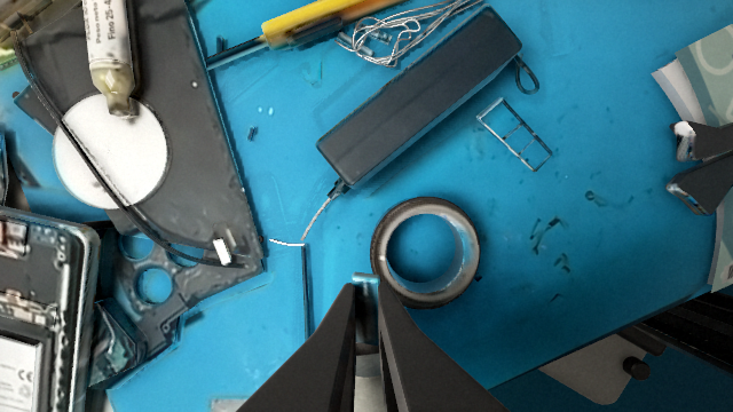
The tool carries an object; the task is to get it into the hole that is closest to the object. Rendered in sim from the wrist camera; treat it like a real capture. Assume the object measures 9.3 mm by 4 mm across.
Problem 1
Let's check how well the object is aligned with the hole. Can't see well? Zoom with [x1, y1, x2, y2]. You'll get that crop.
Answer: [290, 240, 430, 380]
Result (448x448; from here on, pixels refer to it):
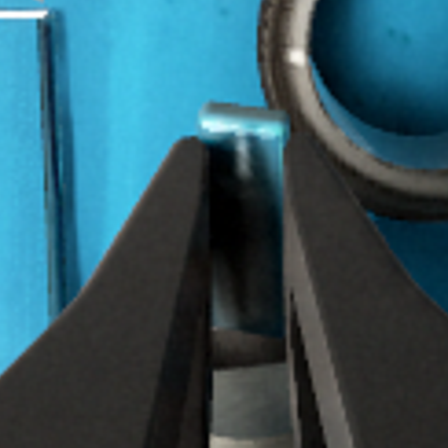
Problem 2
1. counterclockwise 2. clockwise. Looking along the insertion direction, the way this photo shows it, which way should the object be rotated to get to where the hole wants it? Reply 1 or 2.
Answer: 1
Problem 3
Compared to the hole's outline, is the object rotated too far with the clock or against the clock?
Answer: with
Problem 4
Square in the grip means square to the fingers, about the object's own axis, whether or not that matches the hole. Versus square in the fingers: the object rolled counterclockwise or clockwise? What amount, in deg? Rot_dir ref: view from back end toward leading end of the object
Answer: 15 deg clockwise
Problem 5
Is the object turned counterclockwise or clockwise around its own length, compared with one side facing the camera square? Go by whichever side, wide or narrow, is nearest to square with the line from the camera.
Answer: clockwise
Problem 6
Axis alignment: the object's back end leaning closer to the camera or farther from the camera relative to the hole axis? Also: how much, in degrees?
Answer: 4 deg closer
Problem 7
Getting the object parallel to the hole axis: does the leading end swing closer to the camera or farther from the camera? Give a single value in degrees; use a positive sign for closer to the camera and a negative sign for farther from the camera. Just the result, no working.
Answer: 4
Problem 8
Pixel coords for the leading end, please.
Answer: [249, 322]
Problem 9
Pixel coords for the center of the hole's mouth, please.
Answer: [255, 344]
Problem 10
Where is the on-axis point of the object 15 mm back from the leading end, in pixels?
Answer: [246, 221]
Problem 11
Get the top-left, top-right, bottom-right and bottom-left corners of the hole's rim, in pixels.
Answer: [206, 330], [301, 319], [306, 359], [206, 371]
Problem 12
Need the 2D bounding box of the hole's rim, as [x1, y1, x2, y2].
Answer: [206, 319, 306, 371]
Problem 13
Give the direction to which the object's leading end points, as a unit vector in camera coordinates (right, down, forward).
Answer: [0.02, 0.90, 0.45]
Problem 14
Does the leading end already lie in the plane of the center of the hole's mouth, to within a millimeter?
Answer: no
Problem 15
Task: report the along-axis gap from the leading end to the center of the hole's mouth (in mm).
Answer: 5
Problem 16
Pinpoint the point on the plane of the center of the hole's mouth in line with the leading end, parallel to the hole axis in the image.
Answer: [254, 358]
